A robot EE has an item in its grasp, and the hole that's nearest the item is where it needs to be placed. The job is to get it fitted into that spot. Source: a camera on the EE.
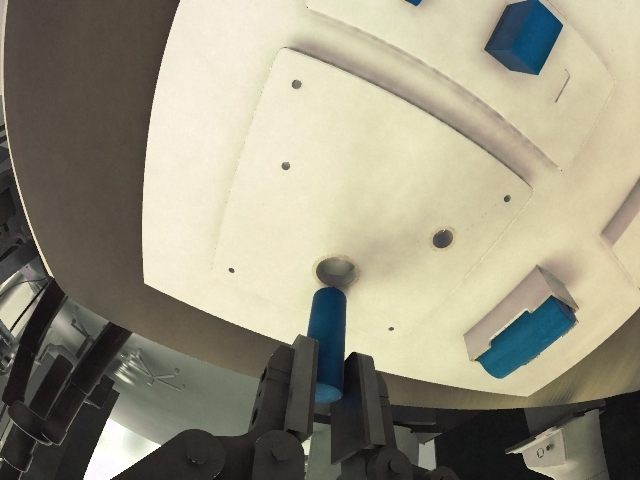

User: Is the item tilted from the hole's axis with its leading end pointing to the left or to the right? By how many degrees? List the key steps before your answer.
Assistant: Leading end at (329, 299)
30 mm back along its center line: (324, 351)
If it were straight, that would be at (323, 354)
The difference has a component of 1.1 px to the right
At about 2.58 px/mm, that's 1.1 / 2.58 = 0.4 mm
Its tail end leans asin(0.4 / 30) = 1° that way, so its leading end points to the left
So: 1° left

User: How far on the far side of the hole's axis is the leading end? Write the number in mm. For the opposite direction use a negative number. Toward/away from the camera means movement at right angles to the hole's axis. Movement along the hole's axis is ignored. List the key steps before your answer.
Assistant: Leading end at (329, 299), hole at (336, 273)
Gap along the axis ≈ 5.7 mm
Pushed straight in, it lands at (330, 290)
Its miss has a component of 17.9 px further from the camera
Scale that way ≈ 1.55 px/mm
Offset = 17.9 / 1.55 = 11.5 mm
So: 11.5

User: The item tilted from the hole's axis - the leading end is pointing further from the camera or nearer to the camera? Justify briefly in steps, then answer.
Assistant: If it were straight, the item would be seen about 47° from end-on
It's seen about 43° from end-on
Its tail end leans 47 - 43 = 4° nearer to the camera, so its leading end points further from the camera
So: further

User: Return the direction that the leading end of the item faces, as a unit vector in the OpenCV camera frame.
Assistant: [0.09, -0.51, 0.85]
